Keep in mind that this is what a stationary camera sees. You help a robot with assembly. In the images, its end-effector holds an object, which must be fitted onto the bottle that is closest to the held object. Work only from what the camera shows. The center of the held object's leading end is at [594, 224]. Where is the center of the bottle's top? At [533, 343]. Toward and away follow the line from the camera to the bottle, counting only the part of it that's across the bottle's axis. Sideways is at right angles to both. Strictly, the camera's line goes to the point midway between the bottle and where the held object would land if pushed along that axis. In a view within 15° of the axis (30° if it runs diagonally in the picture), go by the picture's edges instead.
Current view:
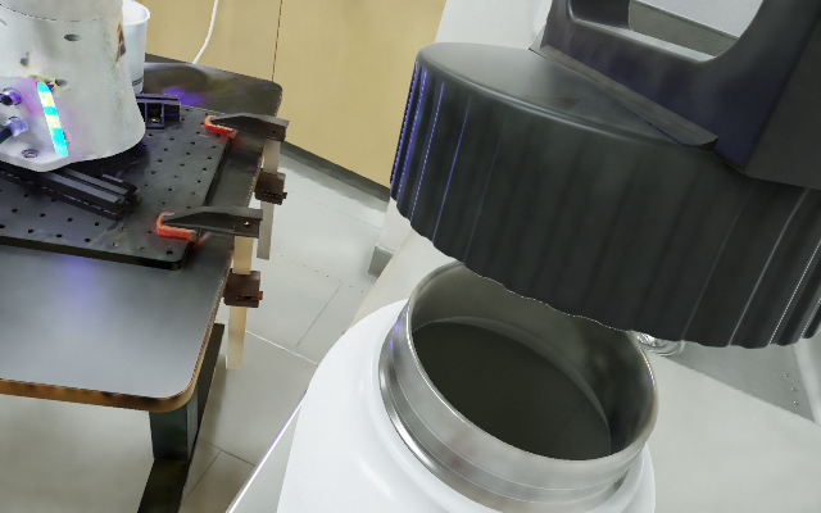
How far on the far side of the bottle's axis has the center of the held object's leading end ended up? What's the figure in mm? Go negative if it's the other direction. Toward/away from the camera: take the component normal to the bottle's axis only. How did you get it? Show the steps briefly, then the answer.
Lower end at [594, 224], bottle at [533, 343]
Gap along the axis ≈ 36.8 mm
Pushed straight on, it lands at [514, 364]
Its miss has a component of 27.5 px closer to the camera
Scale that way ≈ 3.21 px/mm
Offset = 27.5 / 3.21 = 8.6 mm
Final answer: -8.6
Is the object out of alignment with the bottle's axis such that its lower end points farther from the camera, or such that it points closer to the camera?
Closer
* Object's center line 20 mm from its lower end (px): [638, 104]
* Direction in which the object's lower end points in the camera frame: [-0.19, 0.88, 0.44]
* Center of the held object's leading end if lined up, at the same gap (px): [612, 207]
